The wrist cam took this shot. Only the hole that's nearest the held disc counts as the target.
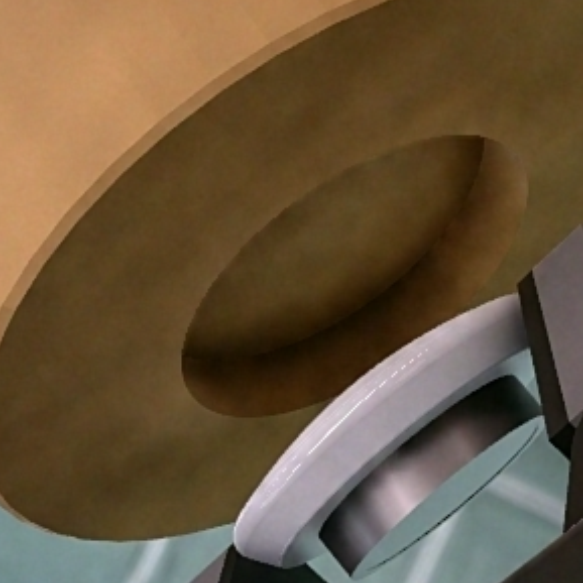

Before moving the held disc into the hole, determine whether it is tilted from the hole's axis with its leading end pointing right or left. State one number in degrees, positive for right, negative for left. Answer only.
-4
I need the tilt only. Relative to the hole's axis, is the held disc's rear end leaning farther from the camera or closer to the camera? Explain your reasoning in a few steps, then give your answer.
If it were straight, the held disc would be seen about 65° from end-on
It's seen about 78° from end-on
Its rear end leans 78 - 65 = 13° farther from the camera, so its leading end points closer to the camera
Answer: farther
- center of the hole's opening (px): (361, 283)
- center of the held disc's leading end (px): (363, 389)
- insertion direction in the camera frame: [-0.56, -0.72, 0.41]
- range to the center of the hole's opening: 13.8 cm
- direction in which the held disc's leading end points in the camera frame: [-0.64, -0.75, 0.17]
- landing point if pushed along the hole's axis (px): (309, 314)
